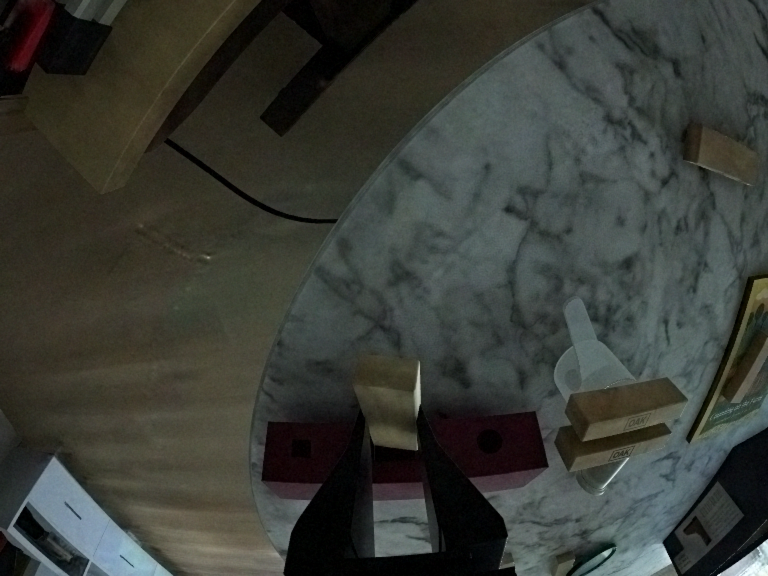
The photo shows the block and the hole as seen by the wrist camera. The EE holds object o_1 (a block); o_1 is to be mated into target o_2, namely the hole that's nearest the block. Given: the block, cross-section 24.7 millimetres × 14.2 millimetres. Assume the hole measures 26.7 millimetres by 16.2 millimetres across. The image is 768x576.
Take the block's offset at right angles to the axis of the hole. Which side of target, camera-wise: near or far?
Far.
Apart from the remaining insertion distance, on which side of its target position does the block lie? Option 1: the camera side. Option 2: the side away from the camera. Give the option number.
2
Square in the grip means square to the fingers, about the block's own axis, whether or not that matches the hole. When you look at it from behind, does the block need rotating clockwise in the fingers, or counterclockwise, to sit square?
counterclockwise
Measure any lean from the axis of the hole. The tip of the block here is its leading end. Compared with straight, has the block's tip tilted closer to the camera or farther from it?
Farther from the camera.
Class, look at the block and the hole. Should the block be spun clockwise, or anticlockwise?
anticlockwise
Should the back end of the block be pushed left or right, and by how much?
Right, 5°
